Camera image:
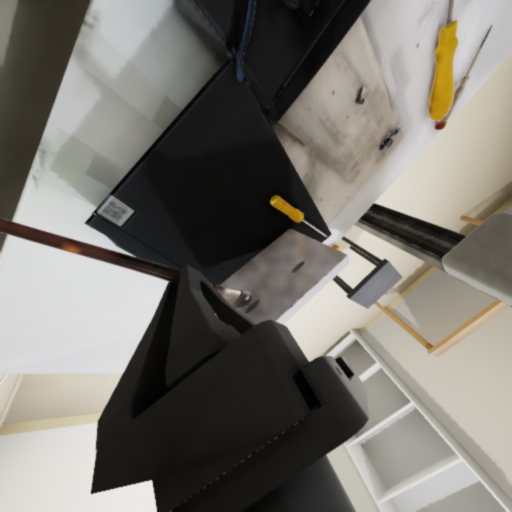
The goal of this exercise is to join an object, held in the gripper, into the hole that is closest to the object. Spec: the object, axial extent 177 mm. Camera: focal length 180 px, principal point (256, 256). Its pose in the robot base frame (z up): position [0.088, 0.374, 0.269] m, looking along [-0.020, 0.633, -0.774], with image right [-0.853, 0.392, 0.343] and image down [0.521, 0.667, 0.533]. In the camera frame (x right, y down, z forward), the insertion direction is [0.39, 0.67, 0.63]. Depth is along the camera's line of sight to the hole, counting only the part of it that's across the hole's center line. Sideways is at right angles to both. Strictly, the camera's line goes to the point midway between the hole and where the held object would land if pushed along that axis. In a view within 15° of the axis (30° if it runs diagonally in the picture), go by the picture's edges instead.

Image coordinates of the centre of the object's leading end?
(250, 302)
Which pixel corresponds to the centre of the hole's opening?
(252, 306)
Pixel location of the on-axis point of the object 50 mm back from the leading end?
(223, 293)
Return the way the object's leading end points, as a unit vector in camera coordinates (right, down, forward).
[0.43, 0.37, 0.82]
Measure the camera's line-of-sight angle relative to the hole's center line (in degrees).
38 degrees
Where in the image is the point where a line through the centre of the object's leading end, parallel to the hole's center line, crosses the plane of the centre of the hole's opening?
(253, 307)
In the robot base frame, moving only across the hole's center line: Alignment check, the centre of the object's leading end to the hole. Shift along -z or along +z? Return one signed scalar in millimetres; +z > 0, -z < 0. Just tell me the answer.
-2
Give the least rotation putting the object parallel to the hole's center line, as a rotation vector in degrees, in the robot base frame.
[17, 0, -11]
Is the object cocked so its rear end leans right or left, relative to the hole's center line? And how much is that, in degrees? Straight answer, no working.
Left, 15 degrees
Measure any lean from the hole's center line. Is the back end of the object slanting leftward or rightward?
It slants leftward.
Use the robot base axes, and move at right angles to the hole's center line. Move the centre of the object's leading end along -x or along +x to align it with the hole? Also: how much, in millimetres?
+x, 1 mm
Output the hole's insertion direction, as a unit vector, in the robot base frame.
[0.00, 1.00, 0.00]
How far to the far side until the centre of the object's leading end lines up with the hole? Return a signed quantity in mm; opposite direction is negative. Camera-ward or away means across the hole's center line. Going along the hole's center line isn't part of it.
2
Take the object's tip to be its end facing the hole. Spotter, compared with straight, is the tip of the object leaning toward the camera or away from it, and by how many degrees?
Away from the camera, 15°
